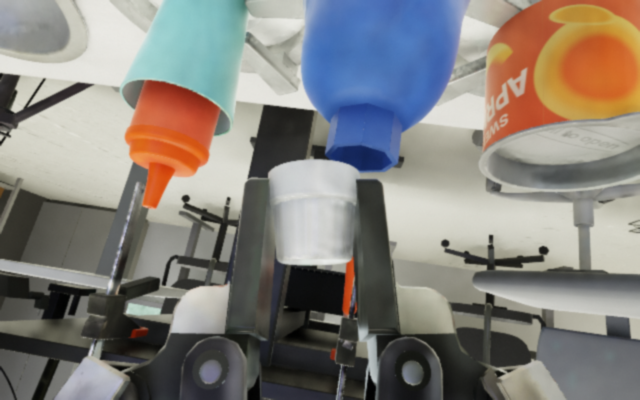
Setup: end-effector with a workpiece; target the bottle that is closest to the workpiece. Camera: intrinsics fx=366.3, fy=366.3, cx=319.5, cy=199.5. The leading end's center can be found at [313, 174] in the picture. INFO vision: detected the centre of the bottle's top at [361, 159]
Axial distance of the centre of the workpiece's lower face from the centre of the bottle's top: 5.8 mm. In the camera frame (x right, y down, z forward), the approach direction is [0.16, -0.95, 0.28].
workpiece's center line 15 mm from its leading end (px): [314, 229]
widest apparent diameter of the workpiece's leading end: 91 px
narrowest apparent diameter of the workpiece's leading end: 30 px
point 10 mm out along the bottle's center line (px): [356, 194]
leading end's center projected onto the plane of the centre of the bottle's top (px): [317, 155]
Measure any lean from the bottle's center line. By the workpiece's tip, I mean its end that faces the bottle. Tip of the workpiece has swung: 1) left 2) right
1
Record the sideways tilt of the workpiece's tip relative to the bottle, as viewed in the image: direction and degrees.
Left, 10°
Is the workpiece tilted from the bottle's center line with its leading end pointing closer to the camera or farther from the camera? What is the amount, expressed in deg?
1° closer
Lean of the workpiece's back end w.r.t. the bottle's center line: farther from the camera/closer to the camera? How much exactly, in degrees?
1° farther
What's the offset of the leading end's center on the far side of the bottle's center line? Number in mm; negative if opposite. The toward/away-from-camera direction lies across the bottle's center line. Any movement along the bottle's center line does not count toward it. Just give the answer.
2.0
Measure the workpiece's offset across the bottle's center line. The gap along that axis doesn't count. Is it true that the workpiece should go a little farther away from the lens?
No
